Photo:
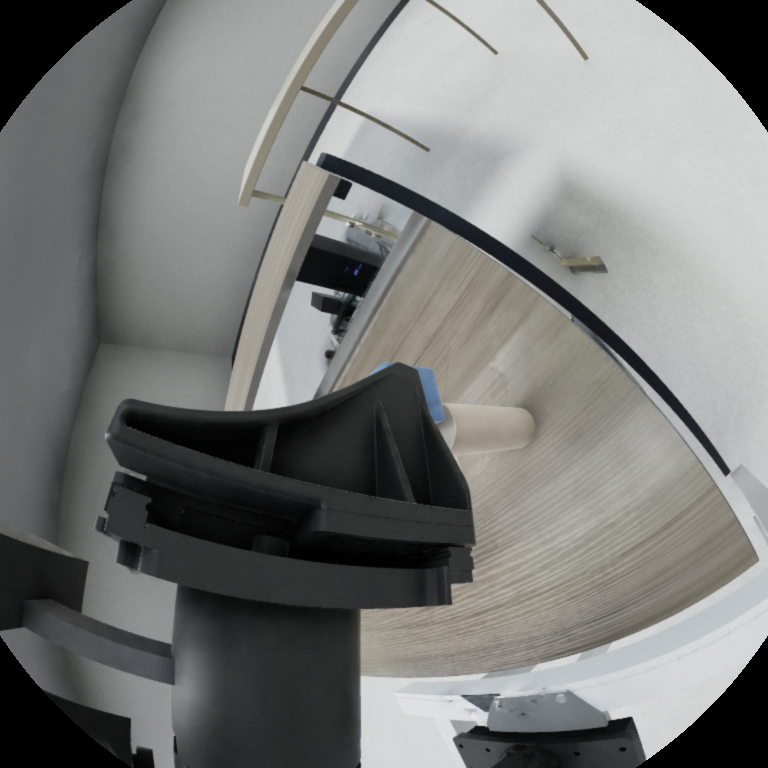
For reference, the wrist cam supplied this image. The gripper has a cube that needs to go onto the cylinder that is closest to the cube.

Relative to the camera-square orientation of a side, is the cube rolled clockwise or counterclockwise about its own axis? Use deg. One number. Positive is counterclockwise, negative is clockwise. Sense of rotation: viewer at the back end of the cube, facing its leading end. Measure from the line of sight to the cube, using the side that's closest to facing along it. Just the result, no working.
23
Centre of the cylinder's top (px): (434, 430)
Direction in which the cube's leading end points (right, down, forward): [0.82, 0.08, 0.57]
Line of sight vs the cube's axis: 49°
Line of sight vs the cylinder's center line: 45°
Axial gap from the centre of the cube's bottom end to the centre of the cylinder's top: 11.4 mm
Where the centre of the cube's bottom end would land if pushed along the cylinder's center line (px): (435, 405)
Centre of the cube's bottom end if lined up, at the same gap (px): (418, 430)
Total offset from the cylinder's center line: 13.5 mm
